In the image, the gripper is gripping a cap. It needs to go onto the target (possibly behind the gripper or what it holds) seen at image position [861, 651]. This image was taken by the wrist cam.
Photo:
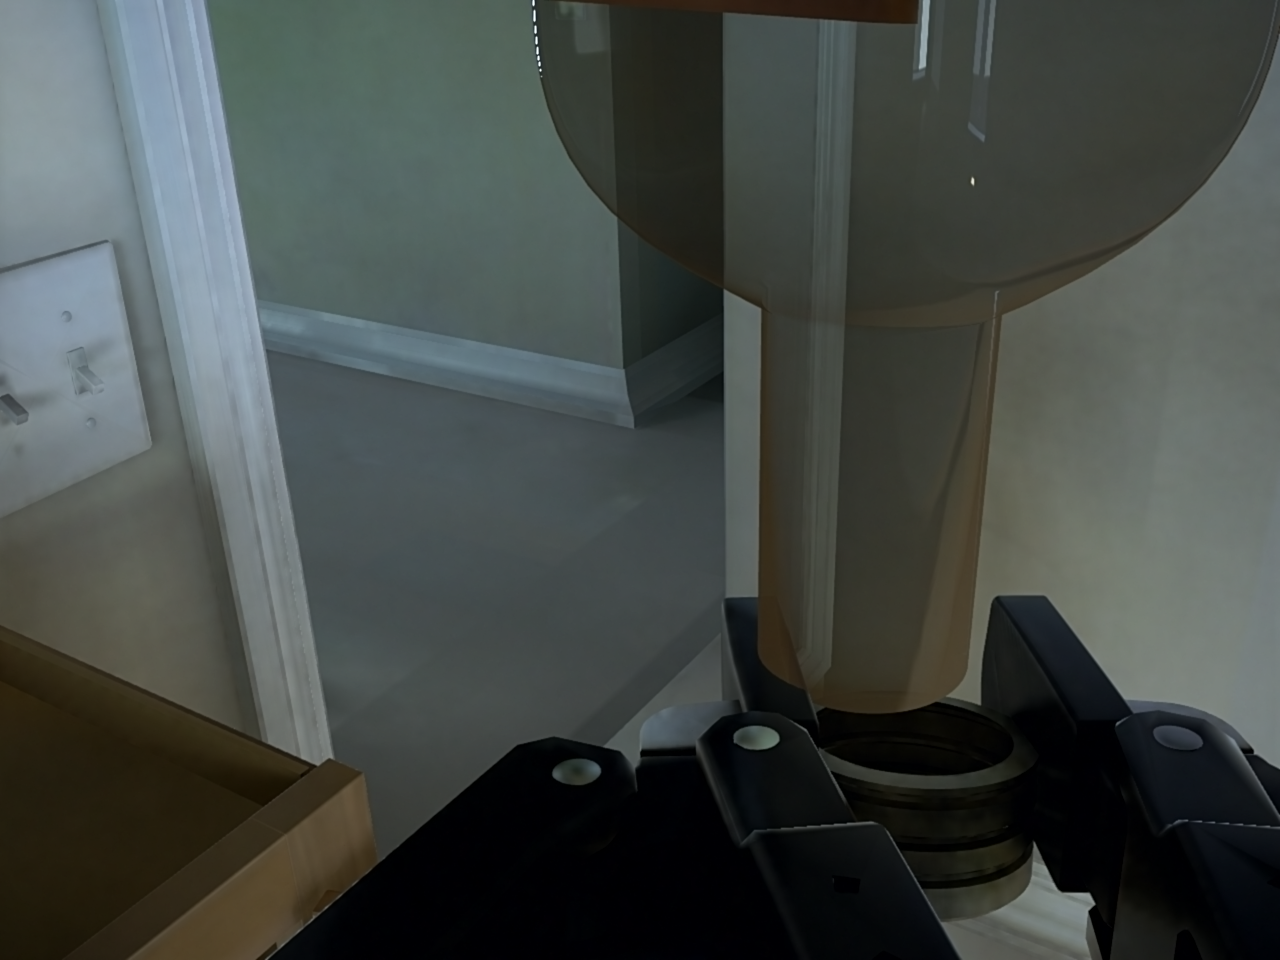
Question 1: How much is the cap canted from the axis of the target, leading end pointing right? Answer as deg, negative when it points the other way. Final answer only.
-1
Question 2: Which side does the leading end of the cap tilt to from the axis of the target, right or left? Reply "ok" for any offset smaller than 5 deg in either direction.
ok
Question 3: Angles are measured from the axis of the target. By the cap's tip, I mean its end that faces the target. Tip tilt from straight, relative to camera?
15° away from the camera.
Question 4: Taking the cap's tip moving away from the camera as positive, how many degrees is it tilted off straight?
15°
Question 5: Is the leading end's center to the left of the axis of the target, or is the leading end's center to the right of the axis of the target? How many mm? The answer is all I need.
Right, 6.2 mm
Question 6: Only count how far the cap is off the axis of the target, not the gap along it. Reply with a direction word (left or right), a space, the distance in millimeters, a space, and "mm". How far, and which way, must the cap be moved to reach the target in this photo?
left 6.2 mm
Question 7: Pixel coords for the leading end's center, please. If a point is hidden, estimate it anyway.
[908, 733]
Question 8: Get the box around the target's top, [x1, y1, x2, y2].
[757, 598, 968, 713]
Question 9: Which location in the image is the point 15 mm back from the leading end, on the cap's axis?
[903, 846]
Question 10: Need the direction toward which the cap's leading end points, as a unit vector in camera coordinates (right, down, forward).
[0.00, -0.98, -0.19]
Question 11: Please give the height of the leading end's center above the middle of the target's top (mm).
10.9 mm
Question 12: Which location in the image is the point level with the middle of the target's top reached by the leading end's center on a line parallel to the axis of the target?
[914, 658]
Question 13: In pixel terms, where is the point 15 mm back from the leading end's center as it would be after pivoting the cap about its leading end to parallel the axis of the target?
[901, 829]
